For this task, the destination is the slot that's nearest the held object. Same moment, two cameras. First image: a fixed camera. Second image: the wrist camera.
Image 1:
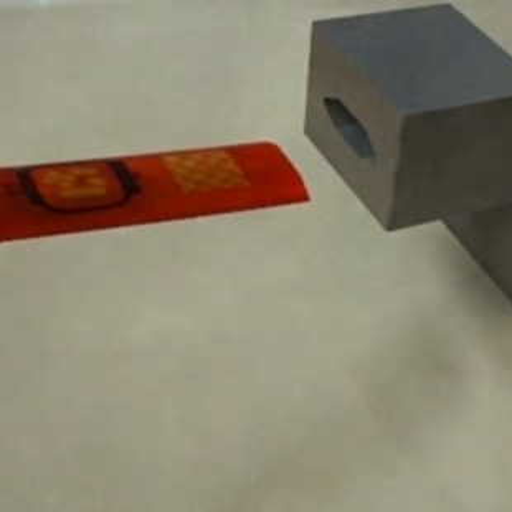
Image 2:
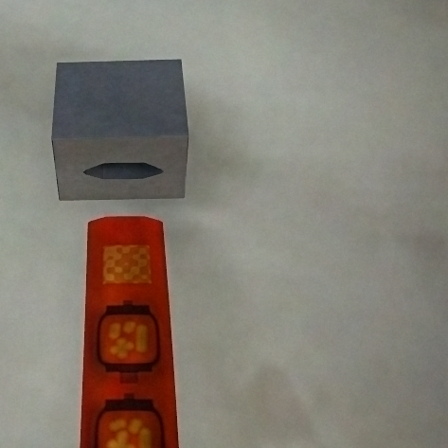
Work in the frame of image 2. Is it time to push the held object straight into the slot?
No. Swing the held object's back end 5° to the far side, pivoting on its leading end. Move the held object 7.0 mm to the near side. Then push it straight in.
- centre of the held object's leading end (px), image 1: (288, 169)
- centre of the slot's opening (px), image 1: (349, 128)
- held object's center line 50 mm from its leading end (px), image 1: (40, 197)
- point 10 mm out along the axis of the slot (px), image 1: (306, 136)
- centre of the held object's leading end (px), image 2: (125, 220)
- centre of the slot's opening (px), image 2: (123, 171)
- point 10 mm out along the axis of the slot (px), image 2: (124, 196)
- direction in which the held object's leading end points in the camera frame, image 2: [0.02, -0.68, 0.73]
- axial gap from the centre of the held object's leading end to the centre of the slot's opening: 13.6 mm
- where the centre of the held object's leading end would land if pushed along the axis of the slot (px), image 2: (124, 186)
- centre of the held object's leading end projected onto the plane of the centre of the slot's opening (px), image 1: (347, 157)
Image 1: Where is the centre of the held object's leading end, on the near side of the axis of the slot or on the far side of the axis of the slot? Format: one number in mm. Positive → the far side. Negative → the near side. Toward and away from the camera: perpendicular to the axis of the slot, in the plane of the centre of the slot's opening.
4.0
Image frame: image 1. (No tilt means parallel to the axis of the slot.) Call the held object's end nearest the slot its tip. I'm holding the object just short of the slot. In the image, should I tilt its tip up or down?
Up
